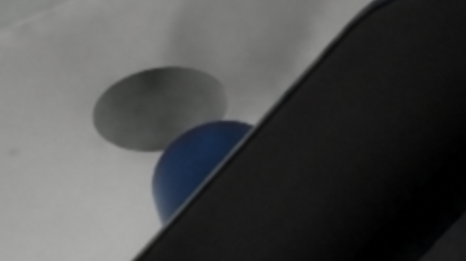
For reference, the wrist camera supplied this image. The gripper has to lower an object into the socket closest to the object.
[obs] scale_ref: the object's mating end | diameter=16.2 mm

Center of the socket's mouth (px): (161, 111)
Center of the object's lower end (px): (218, 178)
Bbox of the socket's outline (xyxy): [94, 68, 228, 151]
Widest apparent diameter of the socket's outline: 136 px
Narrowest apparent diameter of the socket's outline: 81 px
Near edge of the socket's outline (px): (152, 69)
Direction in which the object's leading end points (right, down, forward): [-0.19, -0.51, 0.84]
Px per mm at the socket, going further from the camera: 4.9
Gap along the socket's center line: 12.6 mm
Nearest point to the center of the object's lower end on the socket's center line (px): (176, 194)
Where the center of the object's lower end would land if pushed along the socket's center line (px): (201, 95)

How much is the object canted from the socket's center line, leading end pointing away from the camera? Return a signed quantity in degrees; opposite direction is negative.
24.4

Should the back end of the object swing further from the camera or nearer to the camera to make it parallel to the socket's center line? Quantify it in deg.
Further, 24.4°

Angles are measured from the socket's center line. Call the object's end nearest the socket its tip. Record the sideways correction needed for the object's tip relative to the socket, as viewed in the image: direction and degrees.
Right, 5.5°

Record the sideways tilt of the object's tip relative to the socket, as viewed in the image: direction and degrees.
Left, 5.5°

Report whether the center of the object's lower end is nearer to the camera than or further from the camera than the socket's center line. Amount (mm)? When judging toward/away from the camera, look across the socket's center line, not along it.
Nearer, 1.7 mm

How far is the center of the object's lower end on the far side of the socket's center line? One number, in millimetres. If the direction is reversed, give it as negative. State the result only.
-1.7

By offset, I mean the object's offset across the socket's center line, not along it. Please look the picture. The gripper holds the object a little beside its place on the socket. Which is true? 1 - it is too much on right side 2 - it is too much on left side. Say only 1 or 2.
1

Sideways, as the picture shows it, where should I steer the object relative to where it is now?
Further left
